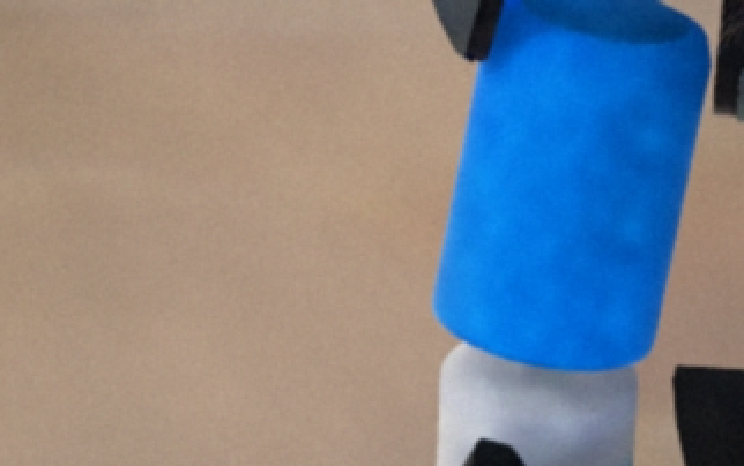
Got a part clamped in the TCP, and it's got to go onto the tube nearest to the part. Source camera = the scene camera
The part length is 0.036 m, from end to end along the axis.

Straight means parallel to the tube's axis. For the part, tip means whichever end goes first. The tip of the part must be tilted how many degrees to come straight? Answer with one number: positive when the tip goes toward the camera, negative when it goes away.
-8°
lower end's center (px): (542, 323)
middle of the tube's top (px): (539, 369)
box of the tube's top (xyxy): [440, 318, 639, 422]
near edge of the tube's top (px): (537, 422)
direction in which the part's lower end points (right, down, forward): [-0.17, 0.88, 0.44]
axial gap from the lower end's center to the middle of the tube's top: 6.0 mm
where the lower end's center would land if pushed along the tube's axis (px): (540, 370)
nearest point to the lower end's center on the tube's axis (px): (542, 322)
